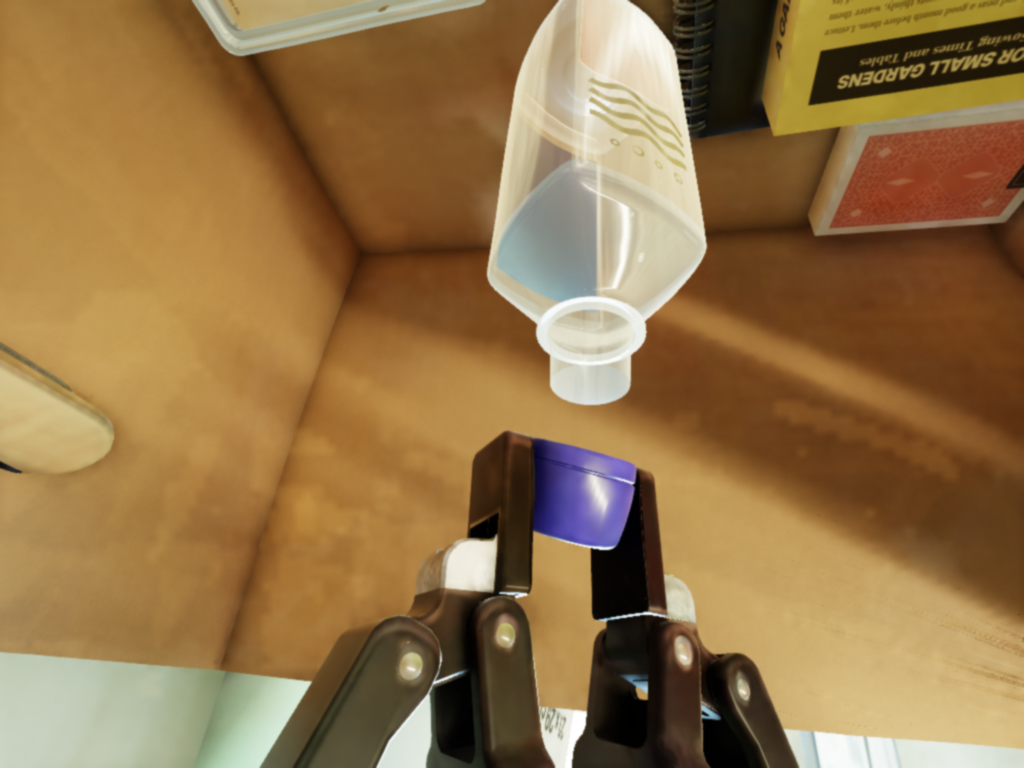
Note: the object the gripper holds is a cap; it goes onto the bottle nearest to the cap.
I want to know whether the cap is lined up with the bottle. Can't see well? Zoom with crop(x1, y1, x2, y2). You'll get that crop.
crop(410, 320, 690, 600)
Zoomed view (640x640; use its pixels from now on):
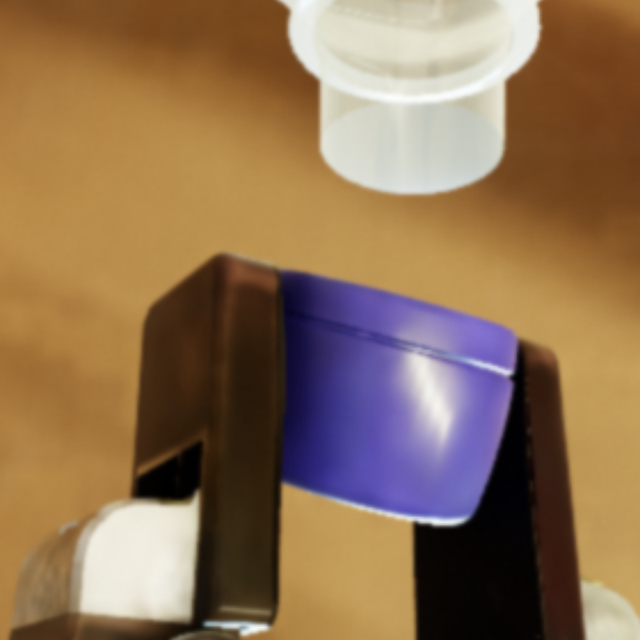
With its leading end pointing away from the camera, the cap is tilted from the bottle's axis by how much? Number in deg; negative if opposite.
-20.3
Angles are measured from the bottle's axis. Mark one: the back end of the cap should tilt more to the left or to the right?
right
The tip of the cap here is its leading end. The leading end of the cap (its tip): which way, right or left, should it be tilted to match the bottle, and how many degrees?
Left, 13.0°
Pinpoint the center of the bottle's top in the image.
(410, 150)
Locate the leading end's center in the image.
(390, 300)
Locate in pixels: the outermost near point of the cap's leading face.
(377, 288)
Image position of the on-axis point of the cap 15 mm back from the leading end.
(359, 427)
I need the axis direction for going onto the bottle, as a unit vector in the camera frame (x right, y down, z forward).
[0.09, -0.85, 0.52]
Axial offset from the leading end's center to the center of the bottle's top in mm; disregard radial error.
20.6 mm
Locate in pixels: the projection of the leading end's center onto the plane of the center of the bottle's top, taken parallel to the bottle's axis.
(392, 149)
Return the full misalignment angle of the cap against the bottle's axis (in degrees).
23.9
